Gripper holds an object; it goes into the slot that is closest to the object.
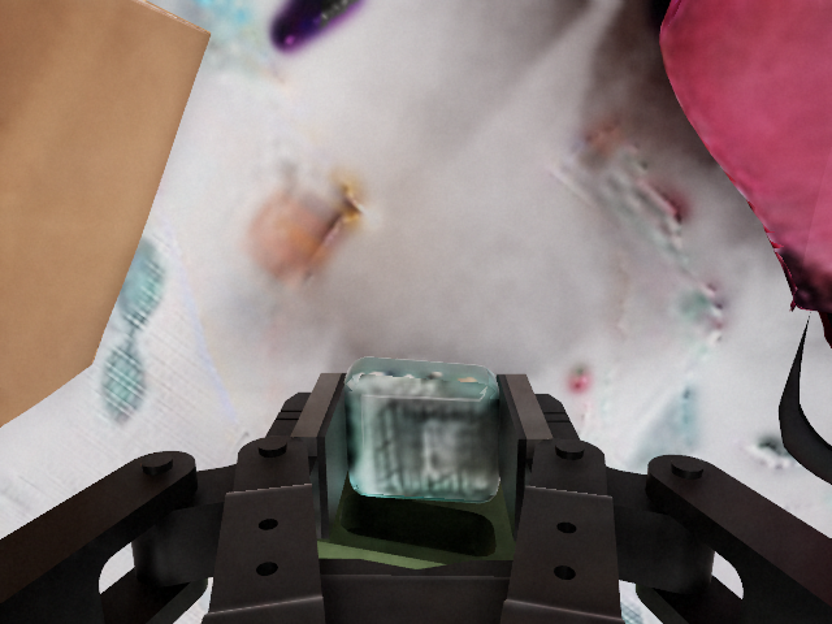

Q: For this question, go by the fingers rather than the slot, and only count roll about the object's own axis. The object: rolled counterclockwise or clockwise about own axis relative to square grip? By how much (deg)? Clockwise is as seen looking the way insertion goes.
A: 0°
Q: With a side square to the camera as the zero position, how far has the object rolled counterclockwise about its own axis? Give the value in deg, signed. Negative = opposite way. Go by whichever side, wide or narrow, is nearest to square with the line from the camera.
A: +1
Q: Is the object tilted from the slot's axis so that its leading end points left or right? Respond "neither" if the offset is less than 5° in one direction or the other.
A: right
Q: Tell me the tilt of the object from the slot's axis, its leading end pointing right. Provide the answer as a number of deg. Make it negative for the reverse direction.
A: +7
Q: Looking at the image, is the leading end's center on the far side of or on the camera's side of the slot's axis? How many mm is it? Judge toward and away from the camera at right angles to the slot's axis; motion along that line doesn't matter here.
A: far side, 4.2 mm
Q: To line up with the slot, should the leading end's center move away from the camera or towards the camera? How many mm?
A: towards, 4.2 mm
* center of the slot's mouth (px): [418, 522]
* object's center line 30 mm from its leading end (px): [430, 373]
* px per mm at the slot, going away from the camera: 2.4
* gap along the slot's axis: 6.8 mm
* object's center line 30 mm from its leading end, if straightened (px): [446, 375]
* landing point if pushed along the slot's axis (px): [418, 512]
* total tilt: 7°
